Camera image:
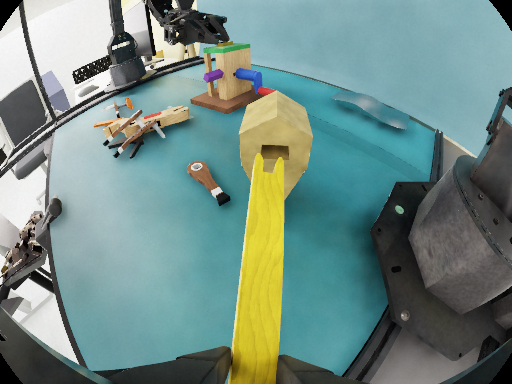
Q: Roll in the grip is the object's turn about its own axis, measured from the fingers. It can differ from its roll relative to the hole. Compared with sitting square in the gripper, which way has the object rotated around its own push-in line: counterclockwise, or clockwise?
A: It has rotated clockwise, by 8 degrees.
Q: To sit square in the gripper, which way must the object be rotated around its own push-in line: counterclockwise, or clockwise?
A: It must be rotated counterclockwise, by 8 degrees.
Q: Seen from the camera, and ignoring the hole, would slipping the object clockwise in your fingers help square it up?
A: No
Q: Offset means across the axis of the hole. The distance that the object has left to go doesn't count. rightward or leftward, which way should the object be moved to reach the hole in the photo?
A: rightward
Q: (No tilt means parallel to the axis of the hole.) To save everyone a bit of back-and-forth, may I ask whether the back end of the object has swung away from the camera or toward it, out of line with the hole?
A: Away
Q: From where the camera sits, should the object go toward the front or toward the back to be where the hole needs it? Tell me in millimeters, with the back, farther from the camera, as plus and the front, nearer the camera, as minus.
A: +8 mm
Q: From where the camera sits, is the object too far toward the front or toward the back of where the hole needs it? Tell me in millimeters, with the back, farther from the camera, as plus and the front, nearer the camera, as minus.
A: -8 mm
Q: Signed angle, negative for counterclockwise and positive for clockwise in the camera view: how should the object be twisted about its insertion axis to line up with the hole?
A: -10°
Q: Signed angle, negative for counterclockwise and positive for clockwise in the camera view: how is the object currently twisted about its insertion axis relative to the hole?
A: 10°
